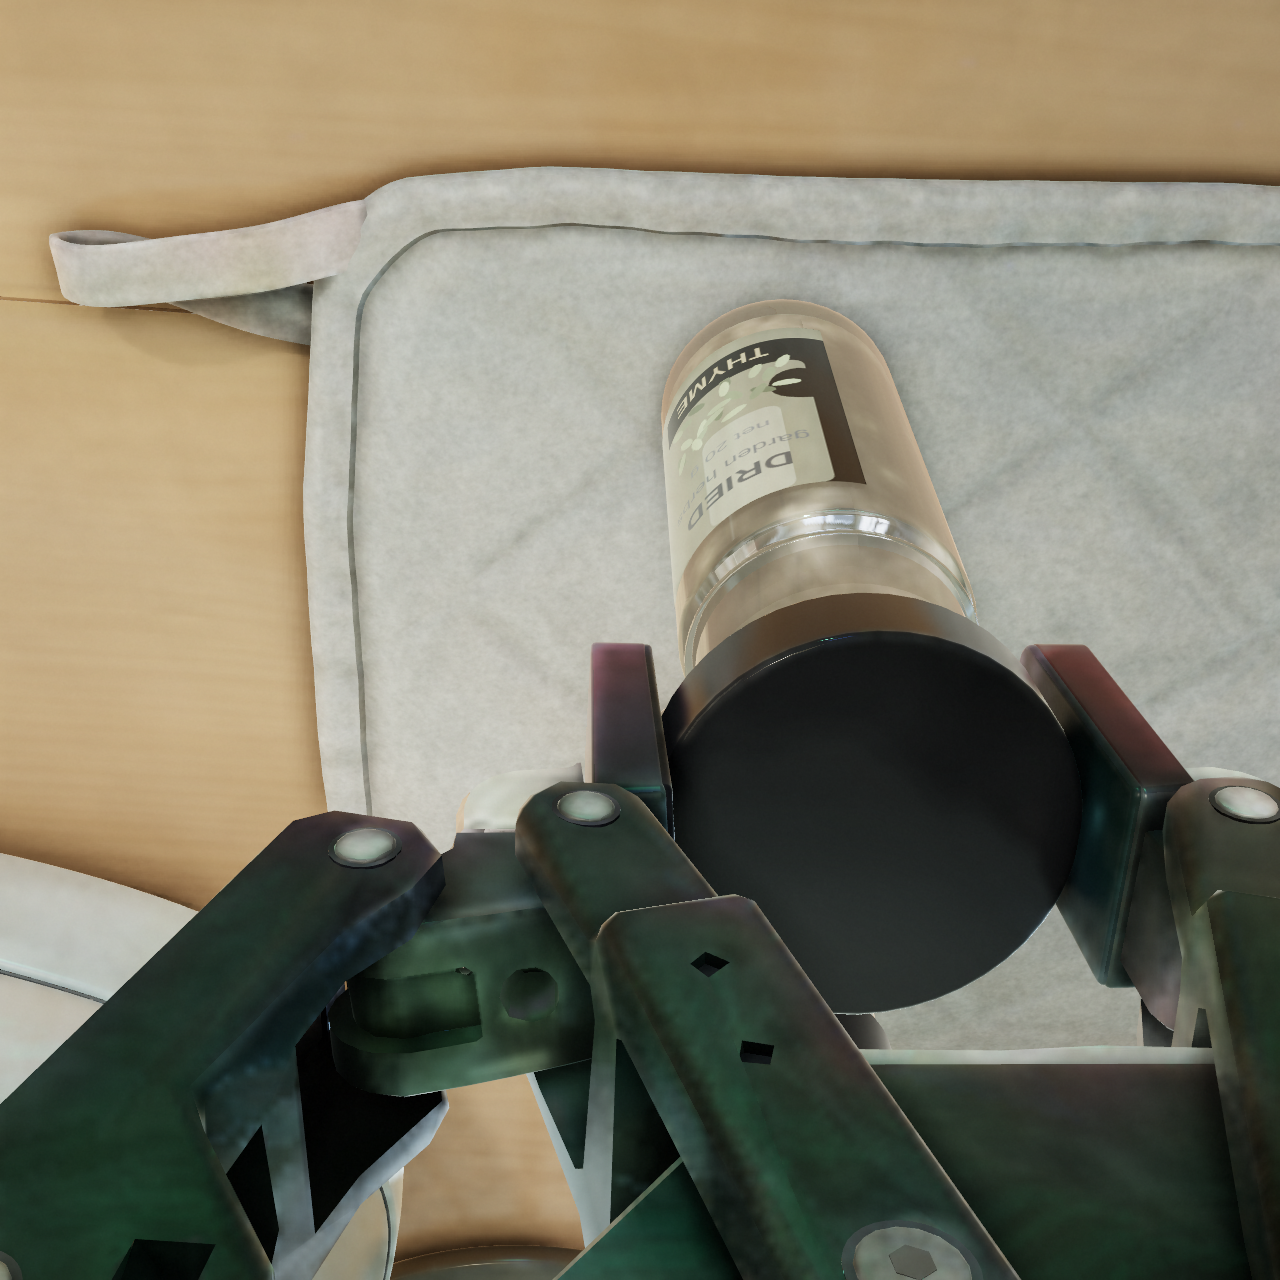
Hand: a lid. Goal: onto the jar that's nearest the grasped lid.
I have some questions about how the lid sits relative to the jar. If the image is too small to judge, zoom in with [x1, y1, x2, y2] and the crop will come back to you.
[470, 290, 1260, 1080]
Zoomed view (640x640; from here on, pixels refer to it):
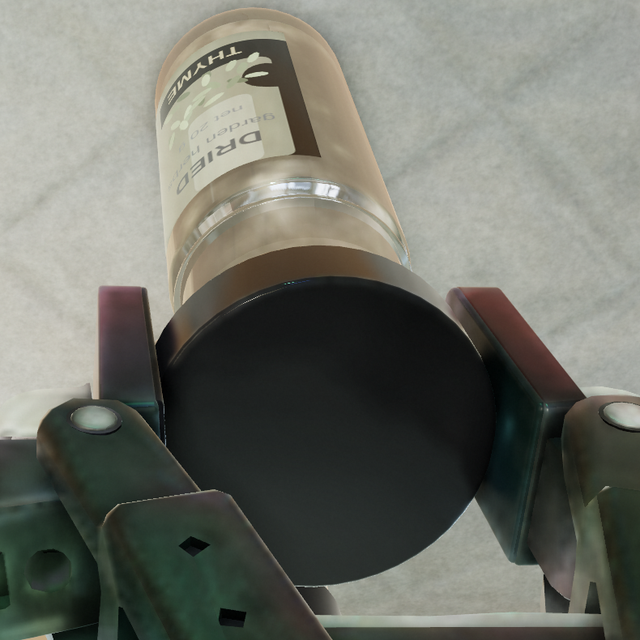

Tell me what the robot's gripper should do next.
Tilt the lid's rear end 4° left and 11° to the far side, pivoting on its leading end. Move the lid 1.11 cm to the far side. Then push it straight on.

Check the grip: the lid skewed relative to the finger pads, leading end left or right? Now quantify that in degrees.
0°

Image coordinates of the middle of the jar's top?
x=301, y=336

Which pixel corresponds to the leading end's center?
x=308, y=400

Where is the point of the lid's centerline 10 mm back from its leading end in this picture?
x=321, y=438

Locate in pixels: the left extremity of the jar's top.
x=187, y=359

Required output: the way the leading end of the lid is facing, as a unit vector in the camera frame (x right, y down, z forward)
[-0.03, -0.37, 0.93]

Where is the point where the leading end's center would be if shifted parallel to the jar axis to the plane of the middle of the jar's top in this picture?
x=282, y=279
